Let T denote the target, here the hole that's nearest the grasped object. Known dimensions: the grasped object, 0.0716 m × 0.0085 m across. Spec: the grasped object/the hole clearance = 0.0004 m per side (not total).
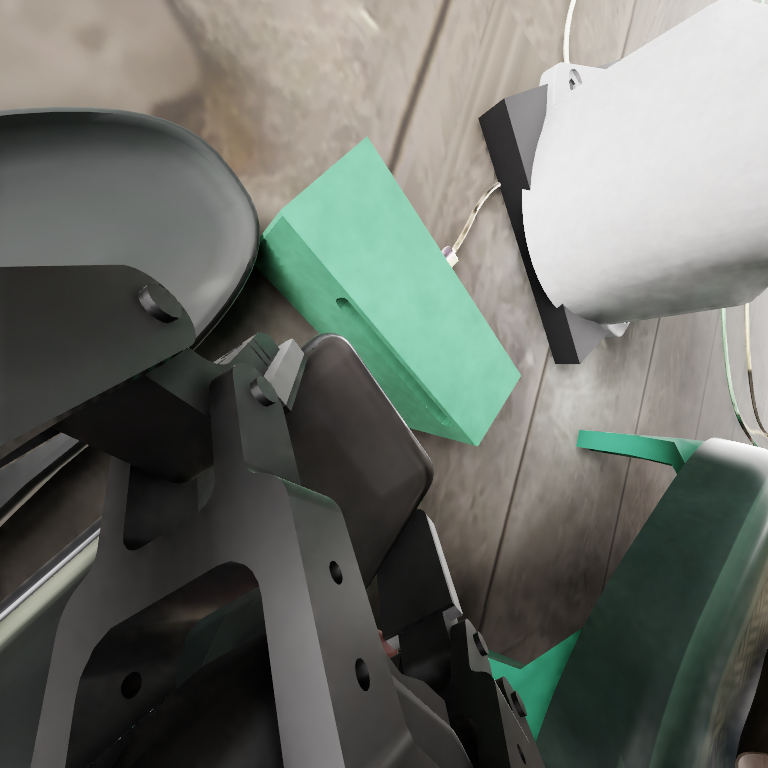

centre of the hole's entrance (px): (399, 369)
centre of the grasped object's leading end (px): (388, 404)
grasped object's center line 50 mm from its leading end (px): (291, 521)
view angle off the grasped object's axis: 61°
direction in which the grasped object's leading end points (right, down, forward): [0.56, -0.64, 0.52]
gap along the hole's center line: 1.55 cm
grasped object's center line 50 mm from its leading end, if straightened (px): (297, 525)
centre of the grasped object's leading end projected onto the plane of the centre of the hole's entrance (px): (412, 372)

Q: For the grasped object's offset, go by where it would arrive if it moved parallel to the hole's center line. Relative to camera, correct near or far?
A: Far

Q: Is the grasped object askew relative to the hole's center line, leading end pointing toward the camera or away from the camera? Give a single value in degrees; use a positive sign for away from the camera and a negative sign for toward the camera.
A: 12

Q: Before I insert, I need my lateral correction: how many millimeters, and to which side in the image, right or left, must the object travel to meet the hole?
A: 4.5 mm, left

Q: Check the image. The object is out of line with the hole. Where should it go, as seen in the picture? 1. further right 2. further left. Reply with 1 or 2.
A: 2
